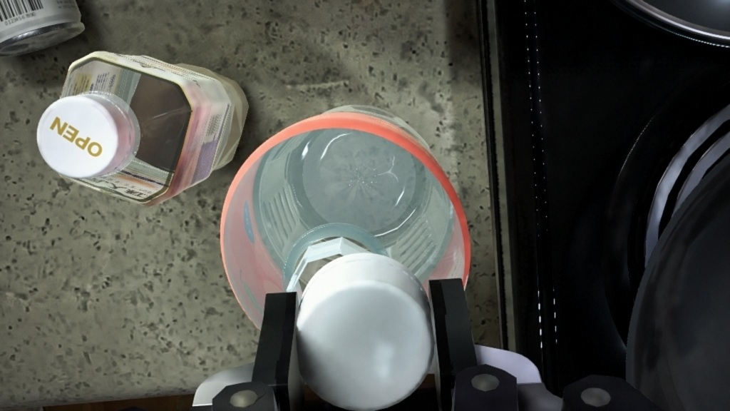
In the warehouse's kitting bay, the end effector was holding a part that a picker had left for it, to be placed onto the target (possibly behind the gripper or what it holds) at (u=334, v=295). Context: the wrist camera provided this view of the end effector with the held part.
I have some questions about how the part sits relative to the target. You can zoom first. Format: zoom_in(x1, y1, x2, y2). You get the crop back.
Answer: zoom_in(220, 101, 530, 411)
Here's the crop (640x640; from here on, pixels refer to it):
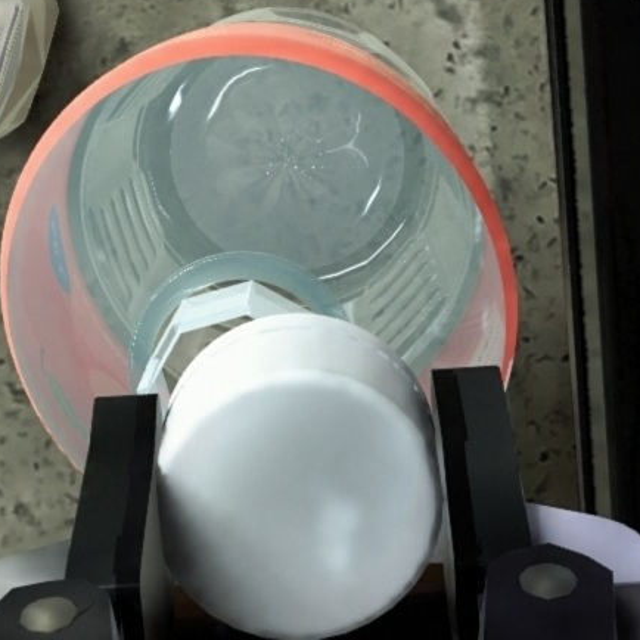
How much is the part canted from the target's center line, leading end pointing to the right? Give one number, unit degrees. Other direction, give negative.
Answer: 1
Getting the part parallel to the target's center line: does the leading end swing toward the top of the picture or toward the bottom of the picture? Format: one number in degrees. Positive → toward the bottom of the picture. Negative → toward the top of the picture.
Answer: 4
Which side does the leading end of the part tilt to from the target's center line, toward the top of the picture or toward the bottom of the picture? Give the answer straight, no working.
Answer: Up
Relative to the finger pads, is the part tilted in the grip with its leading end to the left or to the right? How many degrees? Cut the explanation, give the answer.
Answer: 1 deg right
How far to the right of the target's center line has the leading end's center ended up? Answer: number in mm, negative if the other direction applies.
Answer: 8.2
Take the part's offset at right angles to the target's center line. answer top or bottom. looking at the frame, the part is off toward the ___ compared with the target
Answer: top
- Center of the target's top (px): (236, 401)
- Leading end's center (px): (299, 443)
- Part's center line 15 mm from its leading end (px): (295, 491)
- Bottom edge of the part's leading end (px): (299, 570)
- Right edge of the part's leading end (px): (435, 444)
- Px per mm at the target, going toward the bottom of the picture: 7.6
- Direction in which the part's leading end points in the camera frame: [0.03, -0.21, 0.98]
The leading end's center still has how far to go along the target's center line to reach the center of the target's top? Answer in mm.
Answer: Hard to tell when looking along the axis: roughly 11 to 35 mm. A side view would settle it.
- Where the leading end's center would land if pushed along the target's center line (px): (300, 389)
